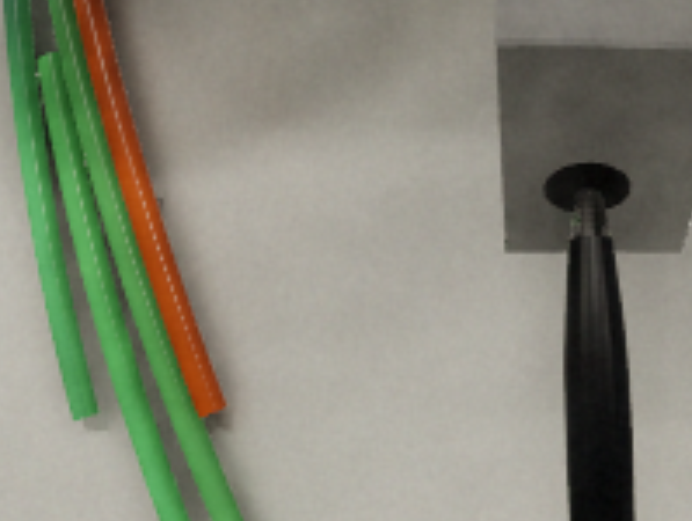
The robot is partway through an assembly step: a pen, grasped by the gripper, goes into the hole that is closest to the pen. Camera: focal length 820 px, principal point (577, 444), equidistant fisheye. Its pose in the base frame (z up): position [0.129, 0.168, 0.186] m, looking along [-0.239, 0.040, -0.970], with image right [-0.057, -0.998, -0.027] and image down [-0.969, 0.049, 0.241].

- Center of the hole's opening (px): (587, 189)
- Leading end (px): (588, 190)
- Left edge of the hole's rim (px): (543, 191)
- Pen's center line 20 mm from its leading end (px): (594, 338)
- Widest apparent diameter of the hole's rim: 87 px
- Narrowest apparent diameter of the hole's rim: 50 px
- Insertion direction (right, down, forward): [-0.03, -0.95, 0.31]
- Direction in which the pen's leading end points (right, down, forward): [-0.04, -1.00, -0.06]
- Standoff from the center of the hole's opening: 3.2 mm
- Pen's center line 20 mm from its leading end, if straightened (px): (595, 322)

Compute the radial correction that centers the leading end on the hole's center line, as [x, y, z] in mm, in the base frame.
[-2.1, 0.2, -3.4]

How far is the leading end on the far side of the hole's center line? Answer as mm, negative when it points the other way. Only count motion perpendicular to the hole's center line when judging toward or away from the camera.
-4.0

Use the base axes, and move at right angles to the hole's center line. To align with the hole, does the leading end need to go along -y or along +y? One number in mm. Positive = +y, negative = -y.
0.2

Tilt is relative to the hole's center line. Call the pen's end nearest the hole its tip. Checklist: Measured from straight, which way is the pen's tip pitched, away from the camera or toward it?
The tip is pitched 21° toward the camera.

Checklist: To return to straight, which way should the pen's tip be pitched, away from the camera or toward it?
The tip should be pitched 21° away from the camera.
